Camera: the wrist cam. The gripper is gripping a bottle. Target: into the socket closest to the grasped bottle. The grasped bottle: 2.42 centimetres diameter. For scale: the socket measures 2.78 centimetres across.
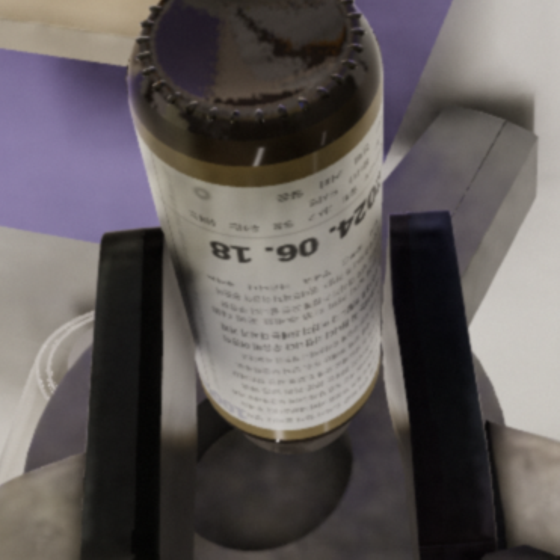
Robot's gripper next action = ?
Swing the bottle's tail end 5° left and 3° away from the camera, pivoting on its leading end. Move the bottle 7.9 mm left and 1.8 mm towards the camera. Then guide it straight in.
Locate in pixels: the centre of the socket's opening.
[258, 460]
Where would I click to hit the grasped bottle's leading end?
[293, 394]
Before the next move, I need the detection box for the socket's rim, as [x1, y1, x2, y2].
[166, 378, 352, 550]
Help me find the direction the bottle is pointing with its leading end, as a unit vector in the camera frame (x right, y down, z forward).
[0.05, 0.56, 0.82]
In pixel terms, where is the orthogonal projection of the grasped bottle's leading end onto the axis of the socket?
[244, 424]
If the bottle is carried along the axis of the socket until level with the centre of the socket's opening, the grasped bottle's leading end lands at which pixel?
[305, 431]
